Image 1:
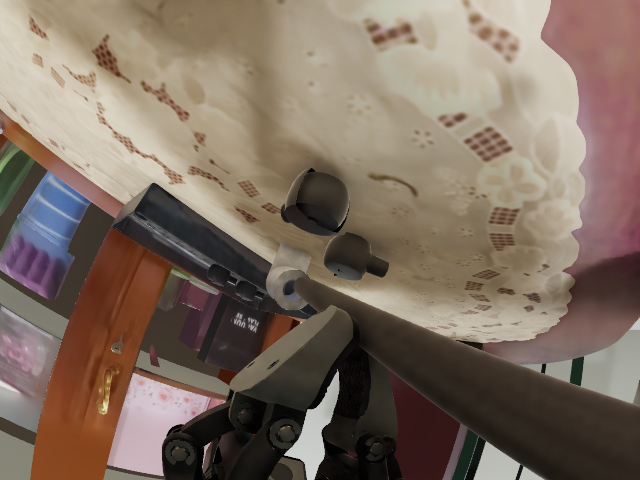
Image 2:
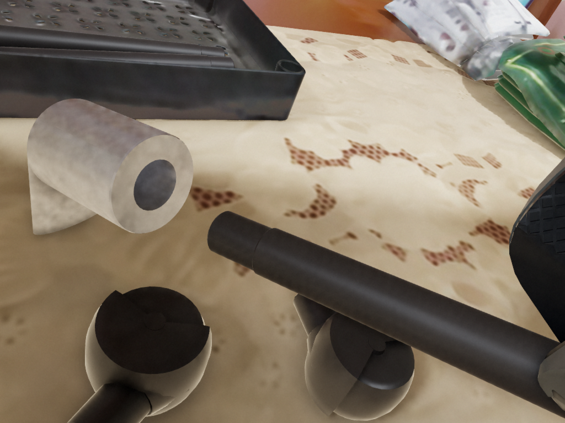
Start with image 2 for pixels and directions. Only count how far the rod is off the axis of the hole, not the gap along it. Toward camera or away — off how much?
5 mm away from the camera.
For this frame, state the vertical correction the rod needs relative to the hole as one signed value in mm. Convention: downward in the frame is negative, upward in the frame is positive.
+4 mm
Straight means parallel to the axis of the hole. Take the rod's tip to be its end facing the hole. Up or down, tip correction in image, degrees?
Up 3°
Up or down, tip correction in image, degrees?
Up 3°
